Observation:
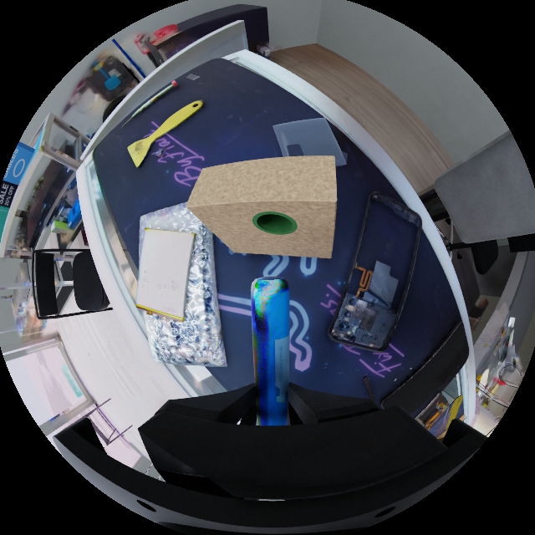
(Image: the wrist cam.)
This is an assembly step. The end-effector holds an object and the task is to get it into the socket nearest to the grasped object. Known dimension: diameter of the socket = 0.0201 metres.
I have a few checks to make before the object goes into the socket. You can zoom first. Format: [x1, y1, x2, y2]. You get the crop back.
[150, 200, 420, 470]
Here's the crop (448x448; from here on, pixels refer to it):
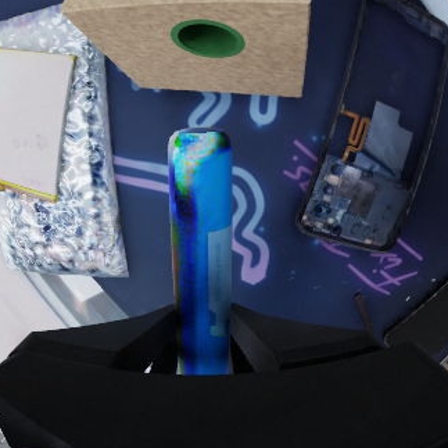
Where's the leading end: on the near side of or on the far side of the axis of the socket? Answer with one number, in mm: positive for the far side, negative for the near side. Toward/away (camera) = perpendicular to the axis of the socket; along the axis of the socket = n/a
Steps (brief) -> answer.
Leading end at [199, 128], socket at [207, 40]
Gap along the axis ≈ 29.8 mm
Pushed straight in, it lands at [214, 41]
Its miss has a component of 0.3 px to the near side
Scale that way ≈ 1.47 px/mm
Offset = 0.3 / 1.47 = 0.2 mm
So: -0.2
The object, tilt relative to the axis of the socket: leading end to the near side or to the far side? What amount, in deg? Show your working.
If it were straight, the object would be seen about 76° from end-on
It's seen about 94° from end-on
Its rear end leans 94 - 76 = 18° to the far side, so its leading end points to the near side
So: 18 degrees to the near side
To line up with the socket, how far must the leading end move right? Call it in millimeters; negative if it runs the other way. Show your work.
Leading end at [199, 128], socket at [207, 40]
Gap along the axis ≈ 29.8 mm
Pushed straight in, it lands at [214, 41]
Its miss has a component of 6.5 px right
Scale that way ≈ 3.02 px/mm
Offset = 6.5 / 3.02 = 2.2 mm
So: -2.2
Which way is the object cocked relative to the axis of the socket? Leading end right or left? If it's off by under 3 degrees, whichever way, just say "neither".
left
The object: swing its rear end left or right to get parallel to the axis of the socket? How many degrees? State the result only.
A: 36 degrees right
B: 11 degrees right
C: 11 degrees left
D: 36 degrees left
C
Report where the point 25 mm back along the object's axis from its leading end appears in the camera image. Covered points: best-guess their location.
[200, 208]
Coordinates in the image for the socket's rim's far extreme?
[205, 54]
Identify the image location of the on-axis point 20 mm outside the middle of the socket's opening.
[197, 96]
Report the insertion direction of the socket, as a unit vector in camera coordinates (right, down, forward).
[0.16, -0.95, 0.28]
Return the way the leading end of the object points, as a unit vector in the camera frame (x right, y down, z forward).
[-0.02, -1.00, -0.02]
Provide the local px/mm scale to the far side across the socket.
1.5
